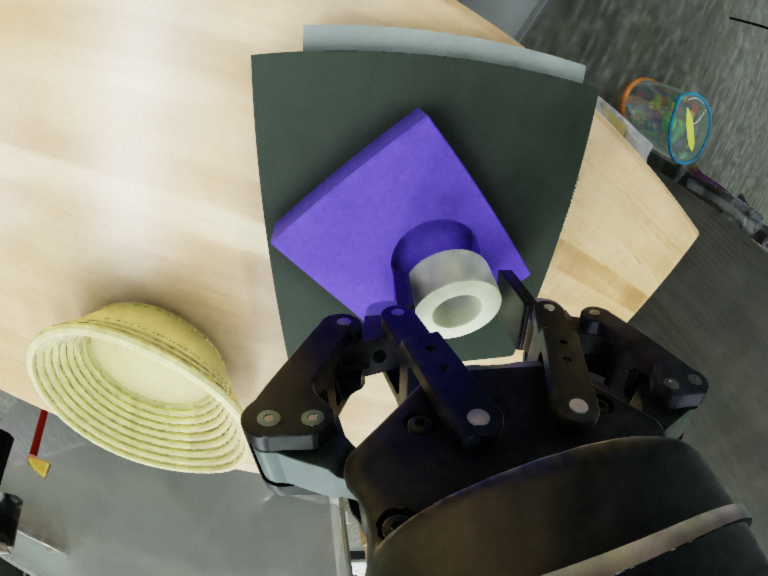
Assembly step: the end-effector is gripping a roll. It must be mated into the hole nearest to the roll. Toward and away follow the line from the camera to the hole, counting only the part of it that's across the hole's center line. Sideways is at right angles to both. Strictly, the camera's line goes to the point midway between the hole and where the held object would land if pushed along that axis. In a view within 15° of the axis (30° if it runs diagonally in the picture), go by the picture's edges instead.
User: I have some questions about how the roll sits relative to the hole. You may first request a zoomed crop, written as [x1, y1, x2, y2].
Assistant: [360, 170, 540, 350]
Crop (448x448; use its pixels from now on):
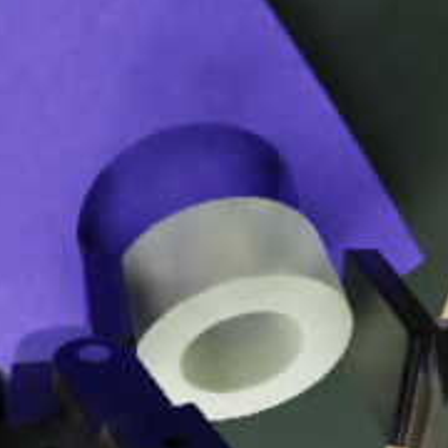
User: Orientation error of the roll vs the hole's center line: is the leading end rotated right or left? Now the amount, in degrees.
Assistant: Right, 4°
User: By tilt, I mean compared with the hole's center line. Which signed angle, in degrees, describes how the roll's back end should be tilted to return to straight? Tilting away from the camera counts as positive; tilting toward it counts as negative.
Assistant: -9°
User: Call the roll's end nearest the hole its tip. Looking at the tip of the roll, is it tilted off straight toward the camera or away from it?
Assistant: Toward
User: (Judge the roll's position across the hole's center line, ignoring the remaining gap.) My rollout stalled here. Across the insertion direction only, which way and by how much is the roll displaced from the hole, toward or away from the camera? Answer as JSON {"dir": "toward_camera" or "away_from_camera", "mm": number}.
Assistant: {"dir": "away_from_camera", "mm": 8.2}
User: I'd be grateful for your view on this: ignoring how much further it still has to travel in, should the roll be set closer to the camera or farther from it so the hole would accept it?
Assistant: closer
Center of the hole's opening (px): [191, 224]
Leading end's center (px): [217, 276]
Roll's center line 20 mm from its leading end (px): [243, 355]
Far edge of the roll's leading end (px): [243, 334]
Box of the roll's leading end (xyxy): [109, 194, 320, 345]
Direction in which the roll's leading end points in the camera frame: [-0.14, -0.74, 0.65]
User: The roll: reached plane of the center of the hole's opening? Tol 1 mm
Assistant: No
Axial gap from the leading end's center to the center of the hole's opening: 8.1 mm
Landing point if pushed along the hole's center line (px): [206, 252]
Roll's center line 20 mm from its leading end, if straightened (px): [246, 342]
